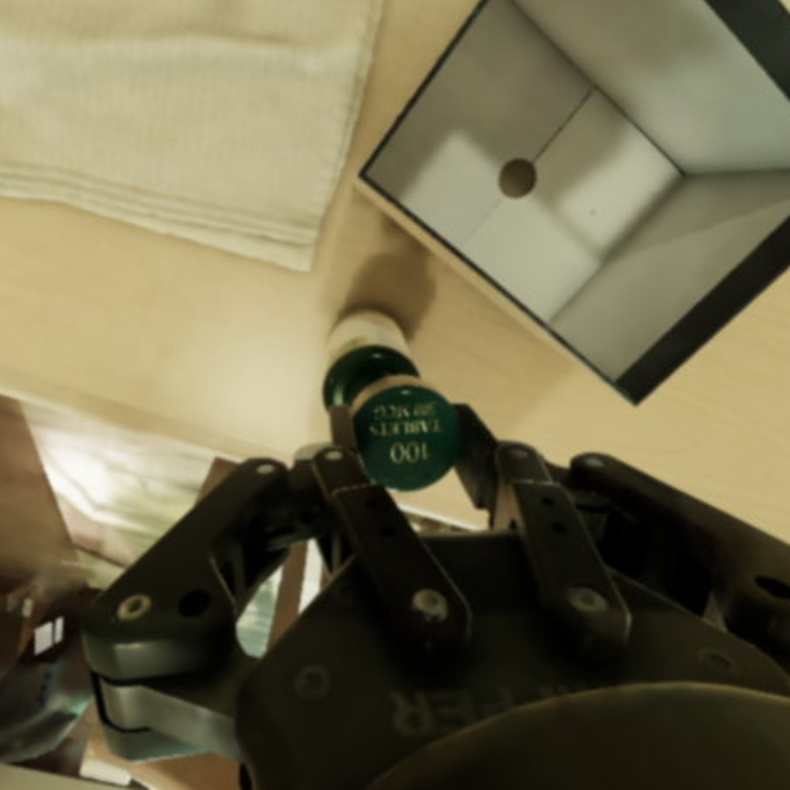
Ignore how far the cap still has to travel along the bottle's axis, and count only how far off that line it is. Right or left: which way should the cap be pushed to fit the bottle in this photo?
It should be pushed to the left.

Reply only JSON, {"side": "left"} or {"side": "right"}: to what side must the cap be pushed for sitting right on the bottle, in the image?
{"side": "left"}

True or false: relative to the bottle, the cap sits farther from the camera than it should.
False

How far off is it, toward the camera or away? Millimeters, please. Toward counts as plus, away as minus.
+11 mm

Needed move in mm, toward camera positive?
-11 mm

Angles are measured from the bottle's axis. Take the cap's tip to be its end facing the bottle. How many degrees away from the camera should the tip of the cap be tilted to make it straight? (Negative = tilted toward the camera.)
-6°
